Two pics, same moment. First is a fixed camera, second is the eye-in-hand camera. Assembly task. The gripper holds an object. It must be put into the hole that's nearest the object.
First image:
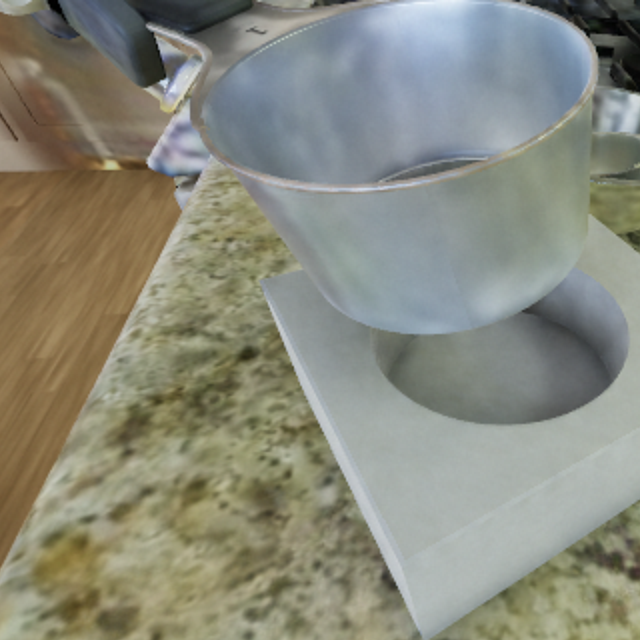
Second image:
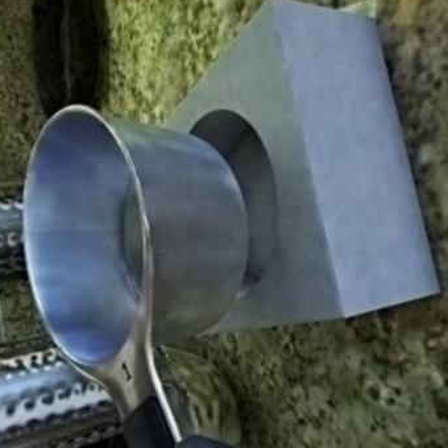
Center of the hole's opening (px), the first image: (504, 322)
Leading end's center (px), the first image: (453, 233)
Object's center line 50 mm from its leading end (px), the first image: (399, 52)
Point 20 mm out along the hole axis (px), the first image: (506, 273)
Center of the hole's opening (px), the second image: (217, 208)
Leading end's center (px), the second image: (177, 237)
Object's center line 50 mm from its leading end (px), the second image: (60, 242)
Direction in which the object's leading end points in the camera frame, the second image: [0.74, -0.11, 0.66]
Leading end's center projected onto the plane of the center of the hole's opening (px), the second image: (235, 231)
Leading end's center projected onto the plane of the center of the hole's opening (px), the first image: (457, 307)

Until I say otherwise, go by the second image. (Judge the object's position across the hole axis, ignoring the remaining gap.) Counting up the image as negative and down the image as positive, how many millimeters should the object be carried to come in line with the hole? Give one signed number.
-11.1 mm

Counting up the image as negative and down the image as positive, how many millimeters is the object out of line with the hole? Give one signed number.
+11.1 mm

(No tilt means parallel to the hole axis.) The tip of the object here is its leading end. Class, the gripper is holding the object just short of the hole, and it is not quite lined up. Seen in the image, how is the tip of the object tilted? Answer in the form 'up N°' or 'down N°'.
down 3°

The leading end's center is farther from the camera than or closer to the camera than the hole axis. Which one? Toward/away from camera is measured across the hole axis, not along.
Closer

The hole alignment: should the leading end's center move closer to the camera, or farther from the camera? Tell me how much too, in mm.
Farther, 12.9 mm

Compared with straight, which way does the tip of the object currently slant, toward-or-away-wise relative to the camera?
Away from the camera

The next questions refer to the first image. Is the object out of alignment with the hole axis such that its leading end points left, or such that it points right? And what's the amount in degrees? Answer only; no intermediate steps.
Right, 10 degrees

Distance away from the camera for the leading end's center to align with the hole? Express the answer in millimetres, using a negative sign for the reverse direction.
-7.4

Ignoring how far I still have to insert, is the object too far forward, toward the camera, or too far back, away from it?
It's too far back.
